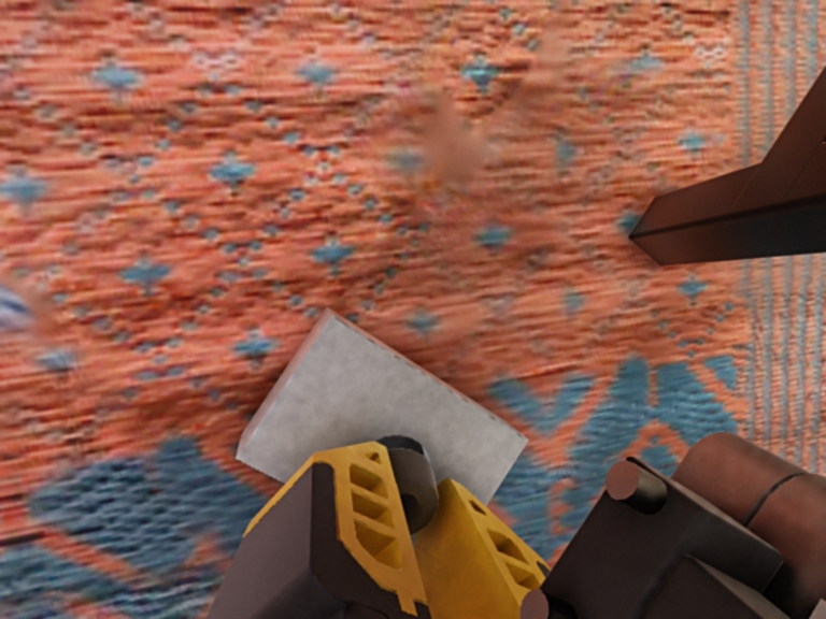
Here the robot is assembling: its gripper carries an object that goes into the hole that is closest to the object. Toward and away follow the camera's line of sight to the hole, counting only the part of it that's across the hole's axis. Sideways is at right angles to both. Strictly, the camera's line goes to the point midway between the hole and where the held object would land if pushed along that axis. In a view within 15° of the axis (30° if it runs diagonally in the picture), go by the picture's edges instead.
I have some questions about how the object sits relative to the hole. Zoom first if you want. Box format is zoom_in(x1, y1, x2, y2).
zoom_in(300, 400, 460, 560)
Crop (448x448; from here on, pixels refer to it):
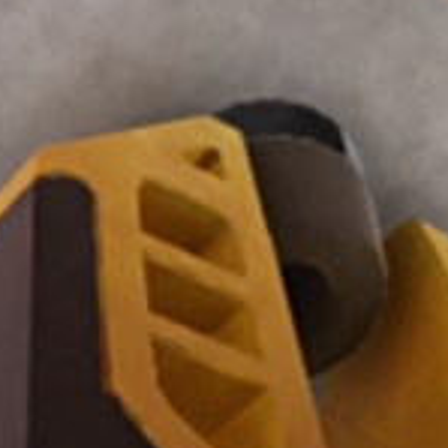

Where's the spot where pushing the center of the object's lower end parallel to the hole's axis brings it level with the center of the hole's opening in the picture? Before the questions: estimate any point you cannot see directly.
(256, 206)

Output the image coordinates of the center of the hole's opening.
(259, 205)

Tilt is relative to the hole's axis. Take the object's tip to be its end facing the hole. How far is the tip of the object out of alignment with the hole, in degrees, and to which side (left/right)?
7 degrees, right

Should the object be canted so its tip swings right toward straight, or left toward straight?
Left

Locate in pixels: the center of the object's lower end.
(262, 221)

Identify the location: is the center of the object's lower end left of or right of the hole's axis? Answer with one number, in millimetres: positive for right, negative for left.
-0.3

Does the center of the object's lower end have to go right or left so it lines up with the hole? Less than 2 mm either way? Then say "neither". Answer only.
neither

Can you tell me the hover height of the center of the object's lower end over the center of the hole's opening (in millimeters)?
3.8 mm

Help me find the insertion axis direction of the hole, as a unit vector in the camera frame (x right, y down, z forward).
[-0.24, -0.12, 0.96]

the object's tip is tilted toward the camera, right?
yes

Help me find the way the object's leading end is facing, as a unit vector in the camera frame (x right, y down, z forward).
[-0.21, -0.38, 0.90]

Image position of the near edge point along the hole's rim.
(215, 111)
